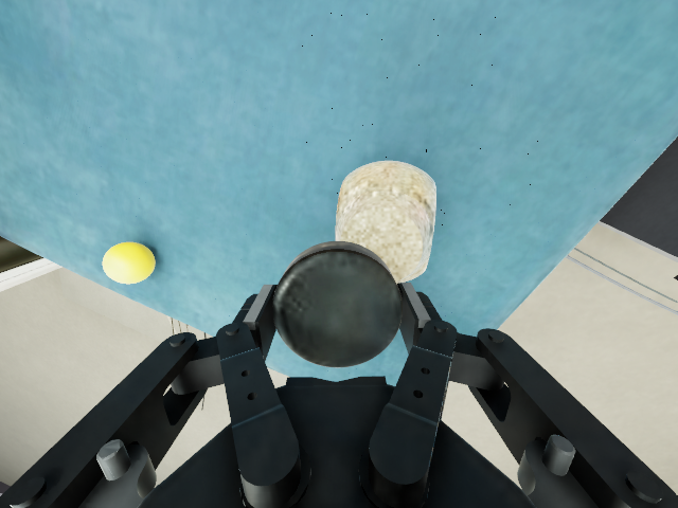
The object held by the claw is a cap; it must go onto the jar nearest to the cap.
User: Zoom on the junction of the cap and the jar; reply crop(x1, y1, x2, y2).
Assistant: crop(200, 110, 460, 370)
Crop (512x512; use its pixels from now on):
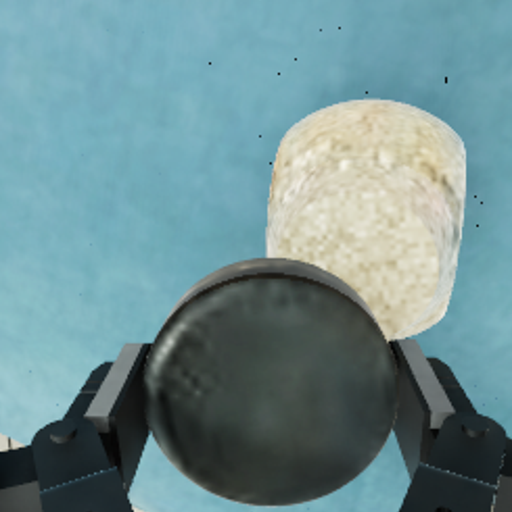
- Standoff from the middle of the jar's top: 4.1 cm
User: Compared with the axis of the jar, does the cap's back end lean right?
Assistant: Yes
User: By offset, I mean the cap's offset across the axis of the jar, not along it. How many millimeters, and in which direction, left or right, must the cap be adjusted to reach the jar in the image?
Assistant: 16 mm, right
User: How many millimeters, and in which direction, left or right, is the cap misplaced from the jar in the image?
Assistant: 16 mm, left
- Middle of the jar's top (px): (355, 271)
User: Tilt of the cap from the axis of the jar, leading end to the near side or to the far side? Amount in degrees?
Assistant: 11° to the far side
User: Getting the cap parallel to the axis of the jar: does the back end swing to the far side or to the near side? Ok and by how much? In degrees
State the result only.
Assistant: 11° to the far side
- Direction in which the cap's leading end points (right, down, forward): [0.00, -0.28, 0.96]
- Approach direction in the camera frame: [0.21, -0.41, 0.89]
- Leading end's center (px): (271, 368)
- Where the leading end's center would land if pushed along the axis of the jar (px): (296, 305)
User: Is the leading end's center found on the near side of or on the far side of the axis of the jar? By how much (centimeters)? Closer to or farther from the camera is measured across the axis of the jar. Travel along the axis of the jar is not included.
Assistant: 1.9 cm to the far side
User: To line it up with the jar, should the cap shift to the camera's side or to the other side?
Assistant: the camera's side
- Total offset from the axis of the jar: 2.5 cm
